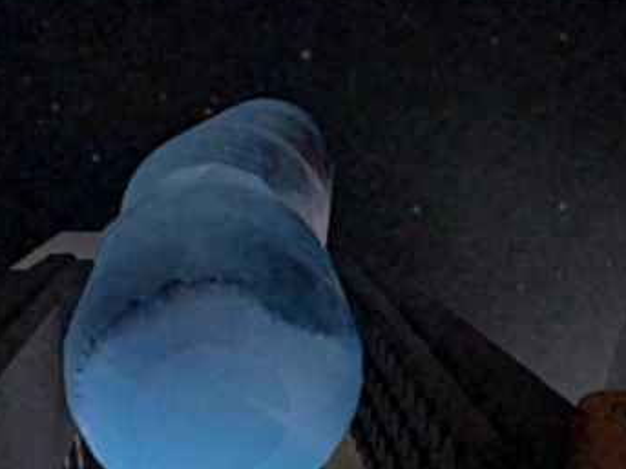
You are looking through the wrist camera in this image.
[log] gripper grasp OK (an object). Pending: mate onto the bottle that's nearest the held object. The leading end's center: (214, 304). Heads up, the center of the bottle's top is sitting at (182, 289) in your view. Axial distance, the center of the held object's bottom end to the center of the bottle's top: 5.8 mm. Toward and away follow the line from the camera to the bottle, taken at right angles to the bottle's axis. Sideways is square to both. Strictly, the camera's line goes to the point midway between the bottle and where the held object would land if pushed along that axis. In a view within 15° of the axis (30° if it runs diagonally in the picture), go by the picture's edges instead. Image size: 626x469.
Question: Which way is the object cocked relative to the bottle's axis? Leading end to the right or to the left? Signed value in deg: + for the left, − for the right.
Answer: 10
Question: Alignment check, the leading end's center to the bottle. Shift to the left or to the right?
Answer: Left
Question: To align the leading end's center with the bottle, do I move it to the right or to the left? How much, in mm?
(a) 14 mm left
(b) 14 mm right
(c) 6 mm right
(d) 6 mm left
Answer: d
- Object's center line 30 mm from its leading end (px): (212, 405)
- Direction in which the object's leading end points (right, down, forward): [-0.01, -0.49, 0.87]
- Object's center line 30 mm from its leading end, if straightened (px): (168, 393)
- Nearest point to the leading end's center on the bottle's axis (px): (174, 301)
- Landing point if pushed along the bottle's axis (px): (220, 292)
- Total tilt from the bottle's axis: 10°
